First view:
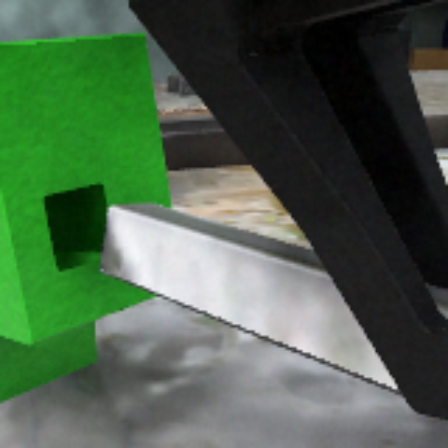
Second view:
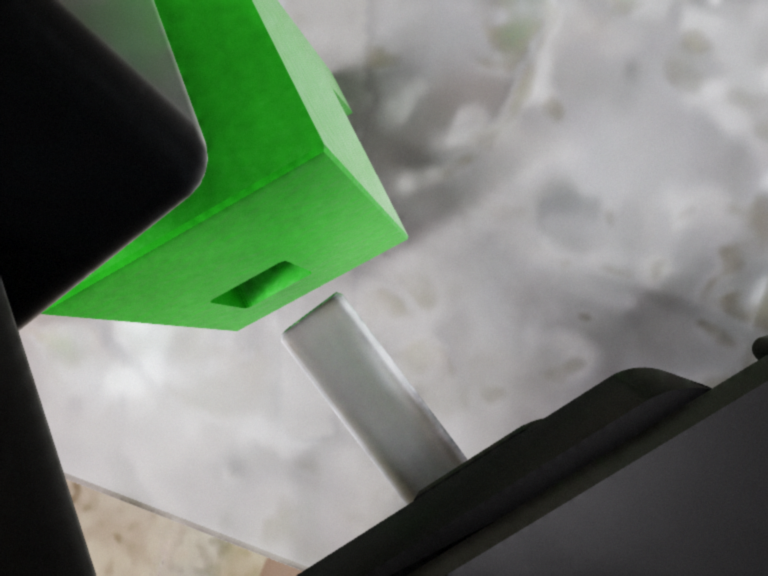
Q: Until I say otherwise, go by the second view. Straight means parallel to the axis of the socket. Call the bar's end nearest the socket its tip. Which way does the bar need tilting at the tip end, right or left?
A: Right

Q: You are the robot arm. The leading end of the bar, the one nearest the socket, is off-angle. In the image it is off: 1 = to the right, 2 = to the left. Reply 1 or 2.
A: 2

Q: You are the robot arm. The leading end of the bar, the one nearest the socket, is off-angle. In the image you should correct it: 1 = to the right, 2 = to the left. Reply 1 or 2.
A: 1

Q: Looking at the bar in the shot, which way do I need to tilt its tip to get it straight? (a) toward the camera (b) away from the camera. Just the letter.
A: b

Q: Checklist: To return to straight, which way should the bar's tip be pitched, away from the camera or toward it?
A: The tip should be pitched 13.5° away from the camera.

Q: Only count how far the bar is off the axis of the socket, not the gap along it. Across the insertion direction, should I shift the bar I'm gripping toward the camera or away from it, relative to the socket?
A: I should shift it toward the camera.

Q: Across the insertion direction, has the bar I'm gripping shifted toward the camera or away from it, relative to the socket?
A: It has shifted away from the camera.

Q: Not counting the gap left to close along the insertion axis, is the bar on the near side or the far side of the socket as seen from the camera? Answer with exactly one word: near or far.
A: far

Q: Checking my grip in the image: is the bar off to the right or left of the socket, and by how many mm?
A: Right, 6.2 mm

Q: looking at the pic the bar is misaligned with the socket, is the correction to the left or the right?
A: to the left

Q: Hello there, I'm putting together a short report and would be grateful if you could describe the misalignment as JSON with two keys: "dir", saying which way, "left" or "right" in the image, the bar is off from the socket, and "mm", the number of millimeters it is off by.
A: {"dir": "right", "mm": 6.2}
